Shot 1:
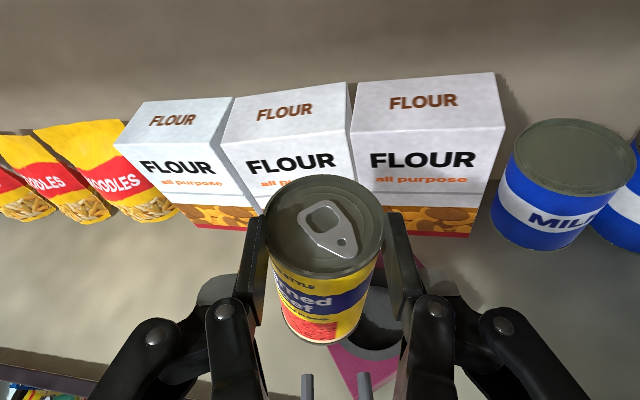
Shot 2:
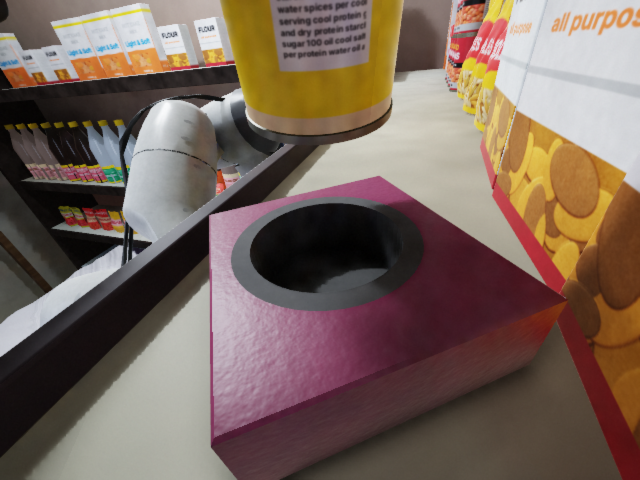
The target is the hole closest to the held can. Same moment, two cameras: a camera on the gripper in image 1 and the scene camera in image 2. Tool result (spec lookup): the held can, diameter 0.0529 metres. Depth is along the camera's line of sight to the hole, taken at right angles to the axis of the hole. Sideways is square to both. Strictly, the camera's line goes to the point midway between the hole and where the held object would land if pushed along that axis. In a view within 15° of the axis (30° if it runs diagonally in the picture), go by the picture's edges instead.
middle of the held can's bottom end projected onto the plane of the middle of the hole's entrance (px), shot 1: (332, 318)
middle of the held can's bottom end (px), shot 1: (322, 302)
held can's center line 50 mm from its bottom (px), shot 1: (322, 265)
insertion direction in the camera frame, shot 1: [0.21, 0.57, 0.80]
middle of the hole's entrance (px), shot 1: (372, 310)
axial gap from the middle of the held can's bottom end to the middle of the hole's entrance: 37 mm
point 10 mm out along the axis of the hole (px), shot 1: (371, 306)
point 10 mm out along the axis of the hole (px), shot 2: (322, 213)
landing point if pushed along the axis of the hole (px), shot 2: (326, 200)
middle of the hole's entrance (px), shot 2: (325, 238)

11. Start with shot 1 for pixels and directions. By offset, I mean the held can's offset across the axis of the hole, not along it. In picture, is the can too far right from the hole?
No
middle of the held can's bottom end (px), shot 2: (318, 109)

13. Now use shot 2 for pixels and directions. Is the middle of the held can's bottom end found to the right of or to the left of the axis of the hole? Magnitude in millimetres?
right, 2 mm

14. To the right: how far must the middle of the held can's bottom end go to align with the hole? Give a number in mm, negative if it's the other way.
-2

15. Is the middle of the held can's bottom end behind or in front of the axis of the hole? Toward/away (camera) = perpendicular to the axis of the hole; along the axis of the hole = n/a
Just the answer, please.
behind

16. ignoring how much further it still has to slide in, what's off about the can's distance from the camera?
it's too far
